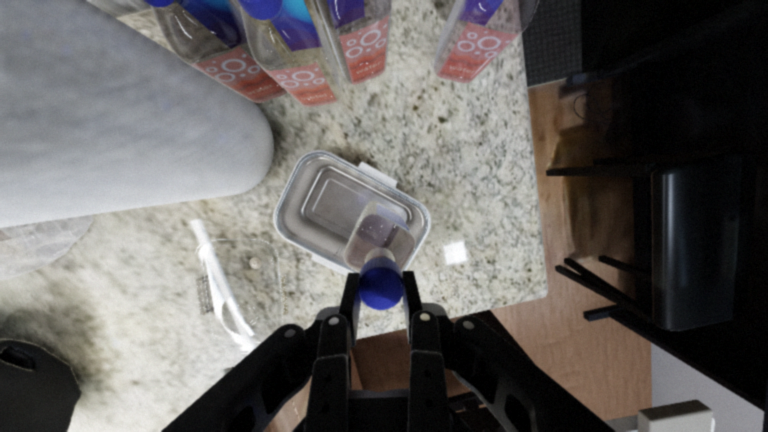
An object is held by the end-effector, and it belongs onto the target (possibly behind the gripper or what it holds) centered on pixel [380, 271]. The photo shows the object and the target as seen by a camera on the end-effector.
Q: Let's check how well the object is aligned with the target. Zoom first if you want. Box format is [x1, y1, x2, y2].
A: [330, 220, 430, 320]
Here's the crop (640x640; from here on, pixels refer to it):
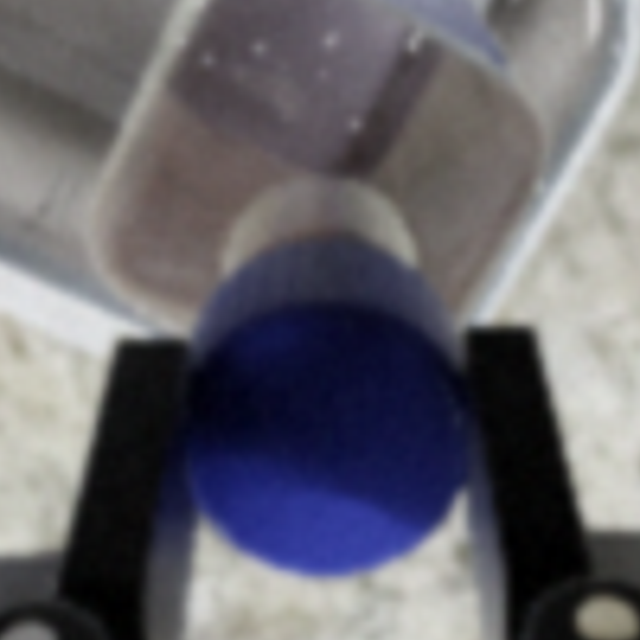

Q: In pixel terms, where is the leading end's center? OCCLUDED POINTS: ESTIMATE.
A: (325, 371)

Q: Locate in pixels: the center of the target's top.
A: (322, 328)

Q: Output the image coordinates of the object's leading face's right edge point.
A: (466, 366)

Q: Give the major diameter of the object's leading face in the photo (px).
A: 281

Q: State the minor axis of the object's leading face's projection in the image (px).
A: 260

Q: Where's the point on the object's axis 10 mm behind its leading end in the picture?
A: (325, 414)

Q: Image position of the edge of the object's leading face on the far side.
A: (330, 500)

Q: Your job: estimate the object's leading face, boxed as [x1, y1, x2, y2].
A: [185, 238, 465, 499]

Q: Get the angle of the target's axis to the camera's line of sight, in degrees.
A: 24

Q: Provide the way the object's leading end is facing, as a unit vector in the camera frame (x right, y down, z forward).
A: [-0.02, -0.18, 0.98]

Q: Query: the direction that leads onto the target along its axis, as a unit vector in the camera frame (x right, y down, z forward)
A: [-0.03, -0.18, 0.98]

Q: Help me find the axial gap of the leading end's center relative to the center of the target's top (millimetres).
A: 15.9

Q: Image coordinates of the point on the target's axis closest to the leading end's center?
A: (324, 389)

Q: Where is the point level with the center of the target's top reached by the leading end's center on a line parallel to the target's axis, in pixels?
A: (323, 312)

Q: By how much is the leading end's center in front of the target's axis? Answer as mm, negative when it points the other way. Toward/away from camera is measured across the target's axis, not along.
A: 2.1
